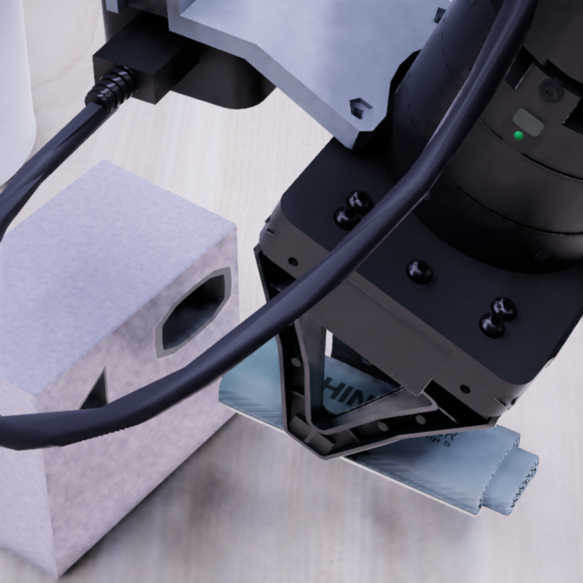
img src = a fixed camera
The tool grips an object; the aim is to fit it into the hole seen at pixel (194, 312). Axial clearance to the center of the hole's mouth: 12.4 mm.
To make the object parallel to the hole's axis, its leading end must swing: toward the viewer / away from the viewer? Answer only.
away

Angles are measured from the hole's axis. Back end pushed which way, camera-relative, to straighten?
Toward the camera.

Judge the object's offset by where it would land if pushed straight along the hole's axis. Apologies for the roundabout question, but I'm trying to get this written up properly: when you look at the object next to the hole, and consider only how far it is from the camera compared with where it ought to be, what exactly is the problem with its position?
It's too far from the camera

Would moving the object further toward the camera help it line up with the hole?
Yes

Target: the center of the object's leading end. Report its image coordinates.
(241, 367)

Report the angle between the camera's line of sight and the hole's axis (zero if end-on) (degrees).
61°

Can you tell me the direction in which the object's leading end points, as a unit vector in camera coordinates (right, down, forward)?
[-0.88, -0.35, 0.33]

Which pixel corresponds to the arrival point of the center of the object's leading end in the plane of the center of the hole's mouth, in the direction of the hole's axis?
(204, 347)

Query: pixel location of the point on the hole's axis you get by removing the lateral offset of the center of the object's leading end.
(231, 331)
